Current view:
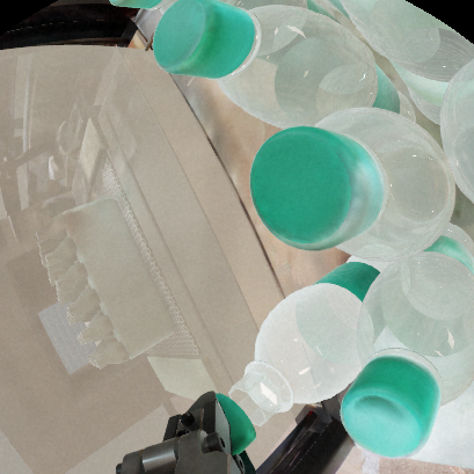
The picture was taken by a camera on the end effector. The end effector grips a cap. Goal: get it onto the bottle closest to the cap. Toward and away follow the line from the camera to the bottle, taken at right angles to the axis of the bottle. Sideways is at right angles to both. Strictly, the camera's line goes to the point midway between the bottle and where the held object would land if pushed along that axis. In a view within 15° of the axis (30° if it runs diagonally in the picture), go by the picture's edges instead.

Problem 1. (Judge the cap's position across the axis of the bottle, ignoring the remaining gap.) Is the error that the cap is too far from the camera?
Yes
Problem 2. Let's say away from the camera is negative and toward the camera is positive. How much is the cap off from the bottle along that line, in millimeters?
-7.4 mm
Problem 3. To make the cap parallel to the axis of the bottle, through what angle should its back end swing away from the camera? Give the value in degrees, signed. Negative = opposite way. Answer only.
-2
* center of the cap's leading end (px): (234, 417)
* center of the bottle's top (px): (246, 406)
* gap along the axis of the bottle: 5.5 mm
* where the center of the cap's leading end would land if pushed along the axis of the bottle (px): (242, 410)
